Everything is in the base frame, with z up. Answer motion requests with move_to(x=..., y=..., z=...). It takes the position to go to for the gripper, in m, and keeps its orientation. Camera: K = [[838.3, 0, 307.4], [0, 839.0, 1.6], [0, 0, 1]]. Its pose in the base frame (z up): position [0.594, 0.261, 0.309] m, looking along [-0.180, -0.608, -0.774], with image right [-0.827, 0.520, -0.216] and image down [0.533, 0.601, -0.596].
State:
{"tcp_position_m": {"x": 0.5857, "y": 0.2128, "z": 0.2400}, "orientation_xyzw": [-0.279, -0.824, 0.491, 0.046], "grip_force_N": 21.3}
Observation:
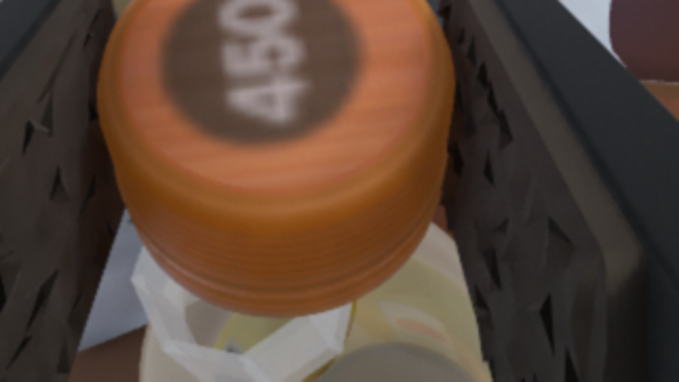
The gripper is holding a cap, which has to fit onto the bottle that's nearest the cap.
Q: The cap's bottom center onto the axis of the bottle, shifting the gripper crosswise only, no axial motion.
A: move_to(x=0.5960, y=0.2073, z=0.2400)
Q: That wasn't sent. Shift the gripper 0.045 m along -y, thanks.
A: move_to(x=0.5857, y=0.1678, z=0.2400)
